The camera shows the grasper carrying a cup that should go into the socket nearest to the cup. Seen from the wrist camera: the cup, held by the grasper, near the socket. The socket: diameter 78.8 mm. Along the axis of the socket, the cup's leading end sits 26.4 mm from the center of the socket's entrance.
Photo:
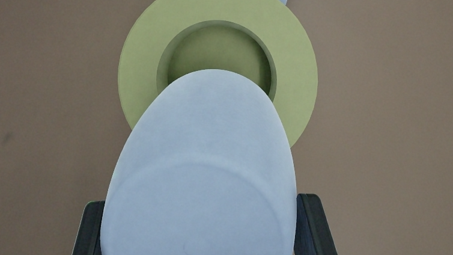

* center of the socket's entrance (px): (215, 81)
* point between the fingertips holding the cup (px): (204, 197)
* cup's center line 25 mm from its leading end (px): (210, 150)
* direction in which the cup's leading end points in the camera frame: [0.04, -0.14, 0.99]
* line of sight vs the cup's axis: 17°
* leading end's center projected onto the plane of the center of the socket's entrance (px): (216, 127)
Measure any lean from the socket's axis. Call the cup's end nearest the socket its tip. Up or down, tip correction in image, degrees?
Down 4°
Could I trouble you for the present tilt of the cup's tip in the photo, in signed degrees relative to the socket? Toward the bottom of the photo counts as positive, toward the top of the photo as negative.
-4°
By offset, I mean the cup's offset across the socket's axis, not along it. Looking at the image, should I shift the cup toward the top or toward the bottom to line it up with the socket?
Shift it toward the top of the image.
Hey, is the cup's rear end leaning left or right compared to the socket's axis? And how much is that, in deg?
1° right
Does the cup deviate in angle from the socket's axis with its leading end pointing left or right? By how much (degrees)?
1° left
